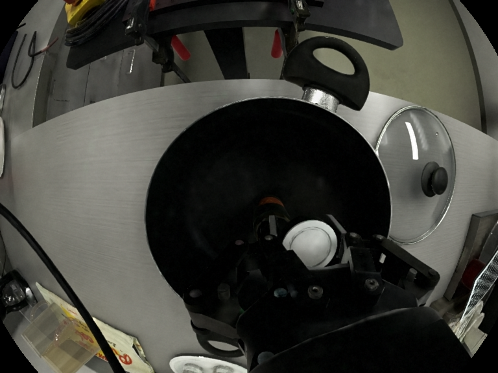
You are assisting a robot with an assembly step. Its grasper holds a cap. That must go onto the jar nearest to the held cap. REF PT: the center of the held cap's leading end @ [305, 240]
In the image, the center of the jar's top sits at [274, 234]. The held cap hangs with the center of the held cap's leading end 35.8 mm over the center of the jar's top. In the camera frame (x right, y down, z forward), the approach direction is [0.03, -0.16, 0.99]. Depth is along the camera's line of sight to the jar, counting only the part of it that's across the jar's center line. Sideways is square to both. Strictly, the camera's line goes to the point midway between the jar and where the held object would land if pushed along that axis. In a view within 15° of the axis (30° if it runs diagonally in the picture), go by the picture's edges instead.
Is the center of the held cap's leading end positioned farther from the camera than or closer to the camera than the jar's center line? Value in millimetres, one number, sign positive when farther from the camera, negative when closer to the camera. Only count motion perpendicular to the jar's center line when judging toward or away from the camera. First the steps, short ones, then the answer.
Leading end at [305, 240], jar at [274, 234]
Gap along the axis ≈ 35.8 mm
Pushed straight on, it lands at [296, 224]
Its miss has a component of 1.4 px closer to the camera
Scale that way ≈ 0.99 px/mm
Offset = 1.4 / 0.99 = 1.4 mm
Final answer: -1.4
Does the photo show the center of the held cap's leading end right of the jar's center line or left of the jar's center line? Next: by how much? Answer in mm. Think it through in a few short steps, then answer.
Leading end at [305, 240], jar at [274, 234]
Gap along the axis ≈ 35.8 mm
Pushed straight on, it lands at [296, 224]
Its miss has a component of 23.6 px right
Scale that way ≈ 1.09 px/mm
Offset = 23.6 / 1.09 = 21.7 mm
Final answer: right, 21.7 mm
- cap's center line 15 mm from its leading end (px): [310, 248]
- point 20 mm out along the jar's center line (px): [276, 243]
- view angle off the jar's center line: 24 degrees
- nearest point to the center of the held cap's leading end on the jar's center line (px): [278, 252]
